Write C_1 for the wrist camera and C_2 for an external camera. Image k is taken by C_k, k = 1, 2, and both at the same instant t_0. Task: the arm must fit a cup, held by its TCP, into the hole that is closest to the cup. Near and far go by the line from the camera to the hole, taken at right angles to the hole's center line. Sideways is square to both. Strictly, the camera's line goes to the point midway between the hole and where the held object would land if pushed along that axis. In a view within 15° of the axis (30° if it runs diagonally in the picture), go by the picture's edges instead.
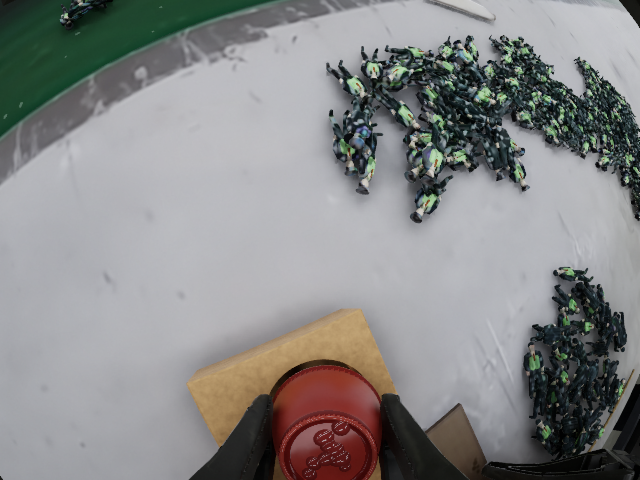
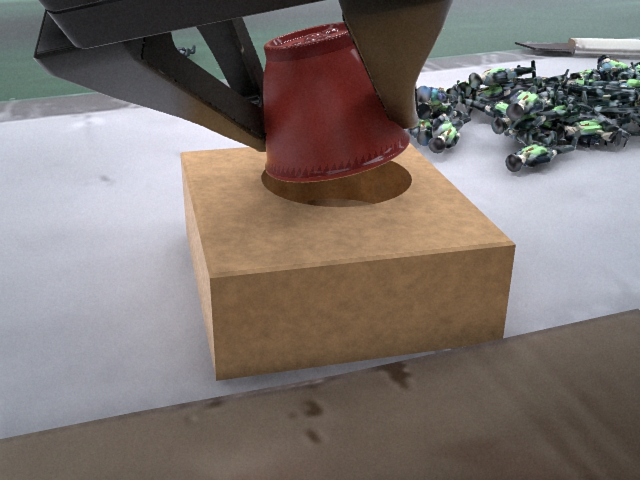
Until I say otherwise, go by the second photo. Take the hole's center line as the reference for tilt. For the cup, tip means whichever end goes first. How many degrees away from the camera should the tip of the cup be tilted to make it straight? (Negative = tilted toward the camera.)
2°

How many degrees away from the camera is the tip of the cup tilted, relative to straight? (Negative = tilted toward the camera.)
-2°

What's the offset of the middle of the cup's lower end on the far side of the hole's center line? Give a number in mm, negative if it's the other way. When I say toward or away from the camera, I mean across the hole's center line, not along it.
0
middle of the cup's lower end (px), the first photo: (326, 418)
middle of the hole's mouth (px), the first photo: (321, 412)
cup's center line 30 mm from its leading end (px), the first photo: (328, 455)
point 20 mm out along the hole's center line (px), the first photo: (336, 432)
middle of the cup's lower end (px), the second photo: (337, 154)
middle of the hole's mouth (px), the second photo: (336, 176)
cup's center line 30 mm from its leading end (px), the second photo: (313, 41)
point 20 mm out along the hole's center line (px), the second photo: (337, 103)
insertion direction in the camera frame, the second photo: [-0.01, 0.90, 0.45]
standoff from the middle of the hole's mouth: 6 mm
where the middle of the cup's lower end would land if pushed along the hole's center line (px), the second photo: (337, 176)
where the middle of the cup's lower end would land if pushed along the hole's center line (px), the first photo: (322, 413)
